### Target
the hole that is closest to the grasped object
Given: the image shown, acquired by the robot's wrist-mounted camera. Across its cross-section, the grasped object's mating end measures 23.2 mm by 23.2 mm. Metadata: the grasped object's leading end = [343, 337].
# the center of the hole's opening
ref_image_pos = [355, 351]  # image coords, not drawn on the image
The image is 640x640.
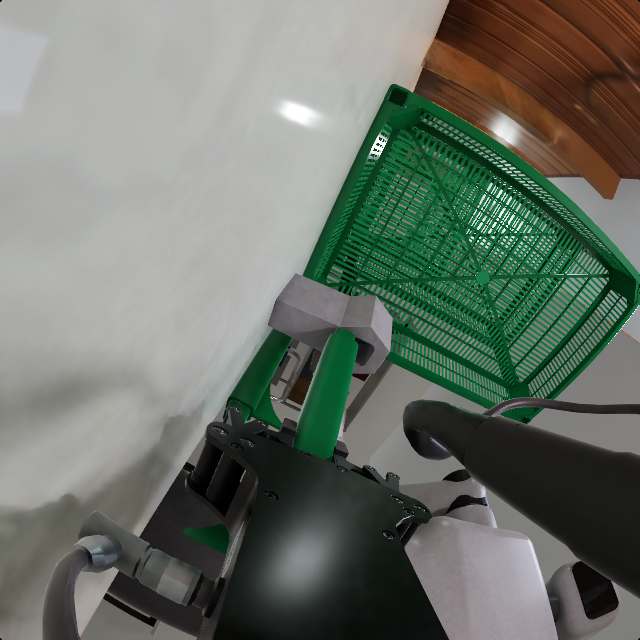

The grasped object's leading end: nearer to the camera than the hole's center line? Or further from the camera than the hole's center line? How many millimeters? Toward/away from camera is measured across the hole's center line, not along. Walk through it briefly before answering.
Leading end at [343, 337], hole at [355, 351]
Gap along the axis ≈ 2.3 mm
Pushed straight in, it lands at [344, 335]
Its miss has a component of 12.2 px nearer to the camera
Scale that way ≈ 0.99 px/mm
Offset = 12.2 / 0.99 = 12.3 mm
Final answer: Nearer, 12.3 mm

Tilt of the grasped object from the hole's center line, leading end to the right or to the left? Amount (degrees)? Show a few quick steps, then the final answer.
Leading end at [343, 337]
50 mm back along its center line: [331, 380]
If it were straight, that would be at [330, 379]
The difference has a component of 0.5 px to the right
At about 1.5 px/mm, that's 0.5 / 1.5 = 0.3 mm
Its rear end leans asin(0.3 / 50) = 0° that way
Final answer: 0°

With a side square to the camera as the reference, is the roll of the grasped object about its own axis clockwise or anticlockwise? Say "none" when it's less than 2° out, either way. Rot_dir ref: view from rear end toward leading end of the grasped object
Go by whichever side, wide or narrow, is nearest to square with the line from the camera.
Clockwise

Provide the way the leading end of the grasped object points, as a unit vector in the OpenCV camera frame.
[0.22, -0.52, 0.82]

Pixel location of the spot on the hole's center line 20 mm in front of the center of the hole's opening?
[352, 367]

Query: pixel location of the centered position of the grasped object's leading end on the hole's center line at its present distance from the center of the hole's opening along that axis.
[355, 353]

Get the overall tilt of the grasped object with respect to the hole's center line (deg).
0°
